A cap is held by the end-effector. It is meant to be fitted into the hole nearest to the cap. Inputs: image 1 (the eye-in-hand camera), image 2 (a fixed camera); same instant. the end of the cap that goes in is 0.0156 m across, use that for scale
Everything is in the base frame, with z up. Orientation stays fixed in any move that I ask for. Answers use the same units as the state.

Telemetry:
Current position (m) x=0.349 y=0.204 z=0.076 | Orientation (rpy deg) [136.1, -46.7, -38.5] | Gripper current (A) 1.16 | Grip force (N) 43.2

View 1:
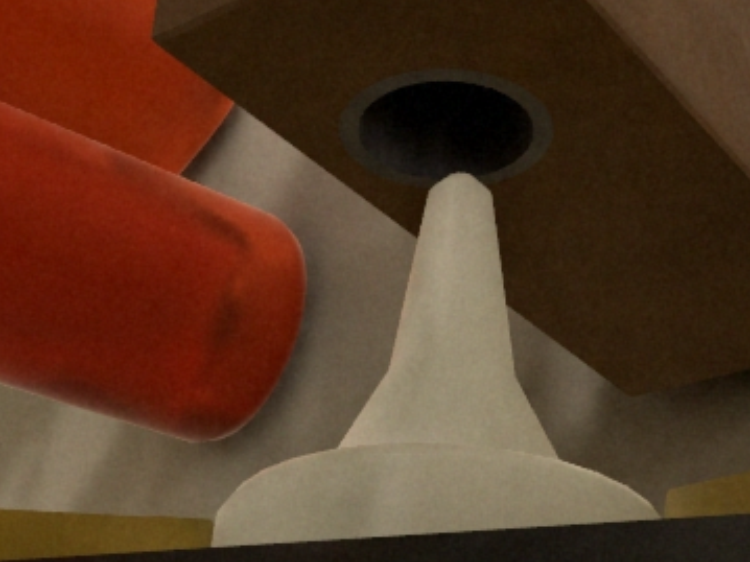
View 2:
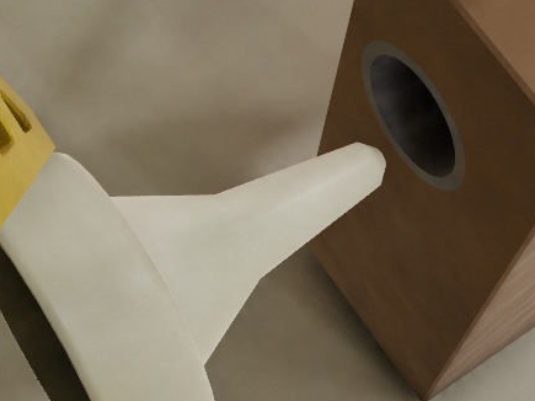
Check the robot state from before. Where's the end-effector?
x=0.349 y=0.204 z=0.076
